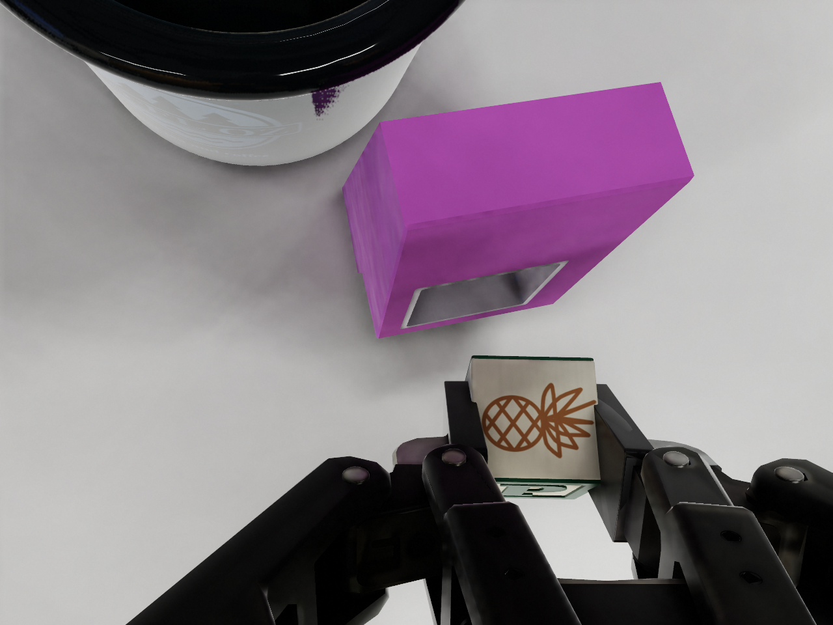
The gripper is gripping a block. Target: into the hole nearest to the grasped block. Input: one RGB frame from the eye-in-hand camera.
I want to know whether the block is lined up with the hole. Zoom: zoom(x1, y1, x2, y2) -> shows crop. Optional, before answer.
zoom(310, 180, 690, 560)
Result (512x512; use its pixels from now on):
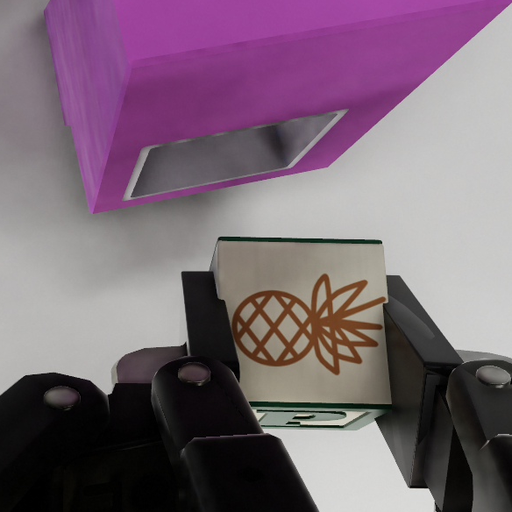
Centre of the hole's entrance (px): (226, 158)
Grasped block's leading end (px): (287, 261)
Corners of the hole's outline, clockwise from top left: (150, 148), (339, 112), (286, 167), (129, 198)
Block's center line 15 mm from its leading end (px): (290, 339)
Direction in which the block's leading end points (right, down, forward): [0.02, -0.93, 0.38]
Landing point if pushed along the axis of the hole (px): (260, 162)
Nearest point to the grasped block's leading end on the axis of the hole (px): (253, 263)
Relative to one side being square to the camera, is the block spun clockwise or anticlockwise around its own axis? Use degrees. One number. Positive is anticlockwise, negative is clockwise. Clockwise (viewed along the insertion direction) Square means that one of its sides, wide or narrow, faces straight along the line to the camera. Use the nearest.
-10
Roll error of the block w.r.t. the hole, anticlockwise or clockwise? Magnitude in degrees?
5° anticlockwise
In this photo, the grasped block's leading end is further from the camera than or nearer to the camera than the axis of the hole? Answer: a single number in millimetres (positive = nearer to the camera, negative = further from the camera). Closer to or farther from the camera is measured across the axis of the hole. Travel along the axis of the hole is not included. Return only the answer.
-10.3
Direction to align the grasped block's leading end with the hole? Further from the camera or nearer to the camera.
Nearer
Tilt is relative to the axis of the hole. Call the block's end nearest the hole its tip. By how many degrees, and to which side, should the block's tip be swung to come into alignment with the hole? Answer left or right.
12 degrees, left
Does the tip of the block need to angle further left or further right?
Further left
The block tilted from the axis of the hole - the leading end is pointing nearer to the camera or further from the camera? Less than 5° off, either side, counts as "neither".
Further
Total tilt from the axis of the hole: 16°
